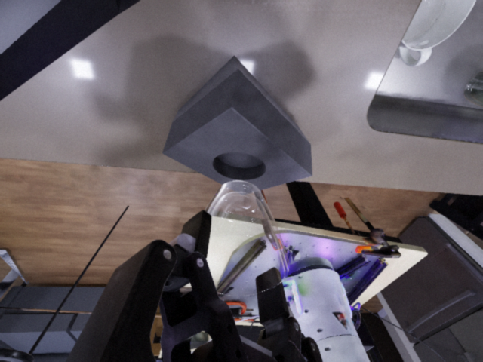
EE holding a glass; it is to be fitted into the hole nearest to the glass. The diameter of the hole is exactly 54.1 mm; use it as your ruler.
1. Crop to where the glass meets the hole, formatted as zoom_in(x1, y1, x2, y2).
zoom_in(120, 110, 320, 310)
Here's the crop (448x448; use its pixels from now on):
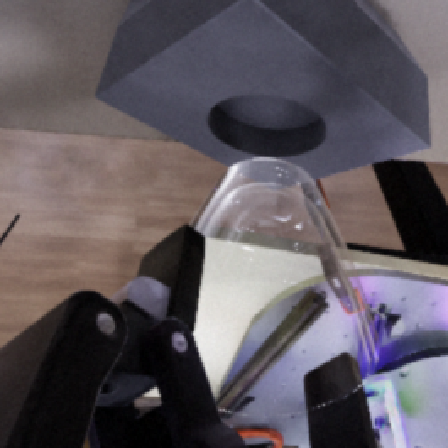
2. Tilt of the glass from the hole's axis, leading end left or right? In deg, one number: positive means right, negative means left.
-3
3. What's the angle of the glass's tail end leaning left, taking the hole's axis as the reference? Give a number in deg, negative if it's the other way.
-3
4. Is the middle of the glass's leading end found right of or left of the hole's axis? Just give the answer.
Right
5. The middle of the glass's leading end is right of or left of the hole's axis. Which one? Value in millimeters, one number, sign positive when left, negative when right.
-3.1
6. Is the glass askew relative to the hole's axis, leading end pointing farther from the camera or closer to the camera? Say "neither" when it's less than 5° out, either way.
Farther
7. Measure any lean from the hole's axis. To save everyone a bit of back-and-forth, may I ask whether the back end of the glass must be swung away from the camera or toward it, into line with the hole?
Away
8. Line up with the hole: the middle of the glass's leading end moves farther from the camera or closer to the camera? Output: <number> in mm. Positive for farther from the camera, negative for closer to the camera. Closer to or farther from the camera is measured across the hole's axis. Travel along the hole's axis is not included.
-9.2
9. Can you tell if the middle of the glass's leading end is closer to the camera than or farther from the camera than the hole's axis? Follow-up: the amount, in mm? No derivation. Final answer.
Farther, 9.2 mm
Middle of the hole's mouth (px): x=266, y=129
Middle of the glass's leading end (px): x=265, y=197
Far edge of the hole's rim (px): x=263, y=156
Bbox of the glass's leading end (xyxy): [214, 156, 316, 234]
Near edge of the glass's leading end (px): x=269, y=155
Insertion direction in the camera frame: [0.10, -0.89, 0.45]
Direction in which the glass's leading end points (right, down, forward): [0.01, -0.59, 0.81]
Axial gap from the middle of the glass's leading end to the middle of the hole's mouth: 29.5 mm
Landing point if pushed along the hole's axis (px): x=272, y=139
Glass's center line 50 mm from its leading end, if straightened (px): x=251, y=315
